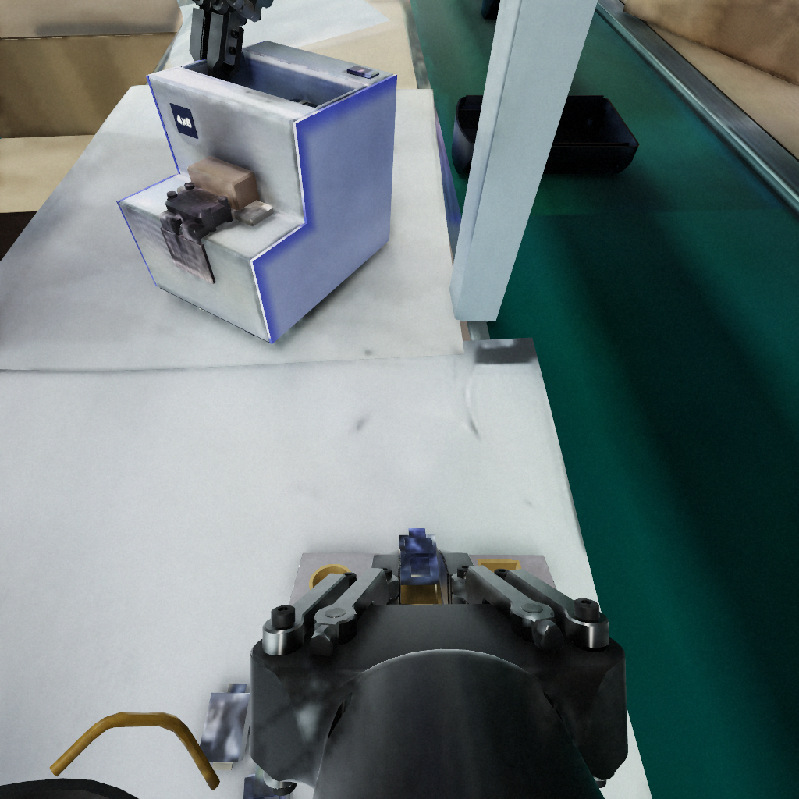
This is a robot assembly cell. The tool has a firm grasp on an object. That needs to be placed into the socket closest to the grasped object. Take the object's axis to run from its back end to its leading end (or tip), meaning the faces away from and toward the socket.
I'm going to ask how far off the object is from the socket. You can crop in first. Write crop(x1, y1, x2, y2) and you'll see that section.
crop(350, 510, 470, 630)
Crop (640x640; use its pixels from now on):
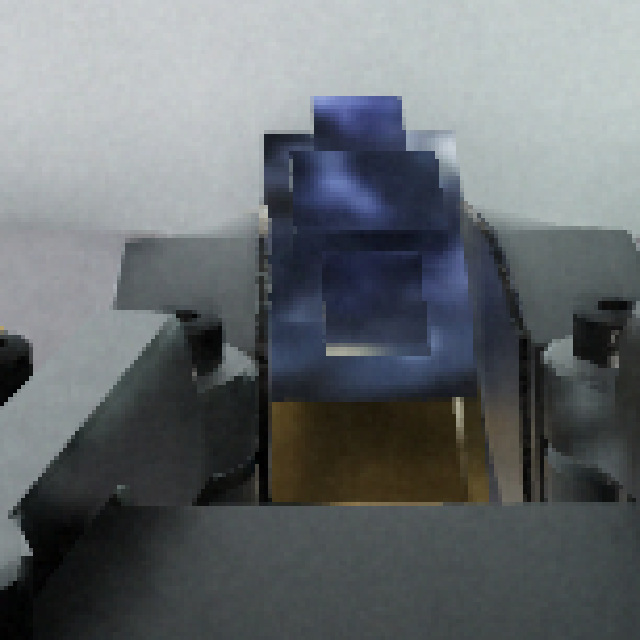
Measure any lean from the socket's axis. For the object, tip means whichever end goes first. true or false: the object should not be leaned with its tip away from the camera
false
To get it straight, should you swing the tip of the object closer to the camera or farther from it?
farther
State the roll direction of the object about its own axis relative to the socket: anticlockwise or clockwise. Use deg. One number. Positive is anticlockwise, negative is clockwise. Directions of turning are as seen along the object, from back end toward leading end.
1.5
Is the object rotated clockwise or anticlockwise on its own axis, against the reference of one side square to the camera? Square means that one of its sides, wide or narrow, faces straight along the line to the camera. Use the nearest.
Anticlockwise
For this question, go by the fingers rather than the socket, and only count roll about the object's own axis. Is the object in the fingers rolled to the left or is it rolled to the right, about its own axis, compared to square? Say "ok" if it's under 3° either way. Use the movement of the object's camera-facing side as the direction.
ok
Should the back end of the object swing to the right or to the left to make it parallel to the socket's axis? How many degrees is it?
Right, 0.2°
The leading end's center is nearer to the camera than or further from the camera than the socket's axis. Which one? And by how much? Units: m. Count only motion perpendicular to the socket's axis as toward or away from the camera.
Nearer, 0.002 m
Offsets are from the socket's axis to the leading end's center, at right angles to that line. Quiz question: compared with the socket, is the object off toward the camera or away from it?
Toward it
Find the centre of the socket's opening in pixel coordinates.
[360, 384]
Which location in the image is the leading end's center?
[363, 296]
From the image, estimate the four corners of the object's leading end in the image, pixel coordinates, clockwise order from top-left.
[261, 204], [449, 203], [477, 399], [267, 401]
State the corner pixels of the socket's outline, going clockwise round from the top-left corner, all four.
[261, 278], [451, 280], [470, 502], [258, 500]
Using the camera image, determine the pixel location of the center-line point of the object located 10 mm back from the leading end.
[366, 212]
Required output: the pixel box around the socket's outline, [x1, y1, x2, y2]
[258, 278, 470, 502]
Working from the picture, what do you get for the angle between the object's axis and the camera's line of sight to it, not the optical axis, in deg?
47.9°
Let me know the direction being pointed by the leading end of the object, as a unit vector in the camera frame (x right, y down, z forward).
[-0.01, 0.93, 0.36]
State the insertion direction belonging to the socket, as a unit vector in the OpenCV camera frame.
[-0.01, 0.90, 0.44]
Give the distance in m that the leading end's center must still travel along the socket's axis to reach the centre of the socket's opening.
0.014 m
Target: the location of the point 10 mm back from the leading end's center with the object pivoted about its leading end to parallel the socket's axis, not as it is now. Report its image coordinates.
[366, 218]
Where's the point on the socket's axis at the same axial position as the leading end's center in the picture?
[363, 277]
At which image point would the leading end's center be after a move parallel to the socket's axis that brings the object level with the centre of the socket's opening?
[360, 403]
